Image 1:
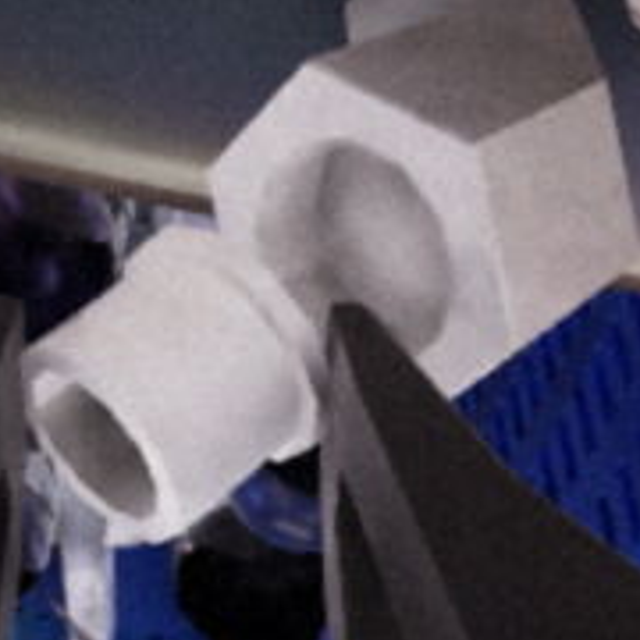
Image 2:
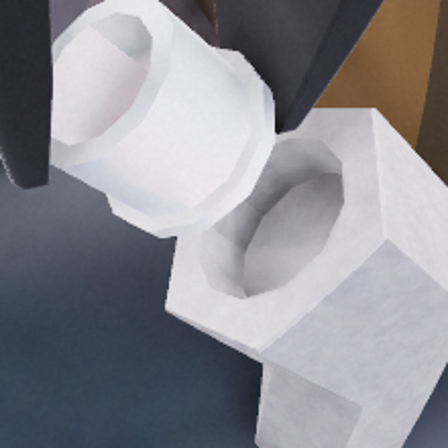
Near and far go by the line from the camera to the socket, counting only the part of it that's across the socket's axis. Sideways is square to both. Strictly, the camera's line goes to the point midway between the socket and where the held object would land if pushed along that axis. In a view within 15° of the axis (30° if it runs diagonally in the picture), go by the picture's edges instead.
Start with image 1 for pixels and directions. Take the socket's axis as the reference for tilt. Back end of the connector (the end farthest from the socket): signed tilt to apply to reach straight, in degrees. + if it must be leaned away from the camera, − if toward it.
-11°
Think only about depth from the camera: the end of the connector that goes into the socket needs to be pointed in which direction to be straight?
Away from the camera
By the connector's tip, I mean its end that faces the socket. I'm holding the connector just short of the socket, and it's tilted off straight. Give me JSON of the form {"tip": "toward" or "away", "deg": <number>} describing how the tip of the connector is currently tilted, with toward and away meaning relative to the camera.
{"tip": "toward", "deg": 11}
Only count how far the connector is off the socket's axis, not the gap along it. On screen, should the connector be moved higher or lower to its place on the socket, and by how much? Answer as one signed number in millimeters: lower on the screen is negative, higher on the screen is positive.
+2 mm
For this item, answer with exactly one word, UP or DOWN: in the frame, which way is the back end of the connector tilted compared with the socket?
DOWN
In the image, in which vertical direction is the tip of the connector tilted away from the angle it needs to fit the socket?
Up
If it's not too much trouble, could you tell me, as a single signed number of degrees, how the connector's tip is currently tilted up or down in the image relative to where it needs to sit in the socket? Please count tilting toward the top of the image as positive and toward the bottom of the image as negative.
+10°
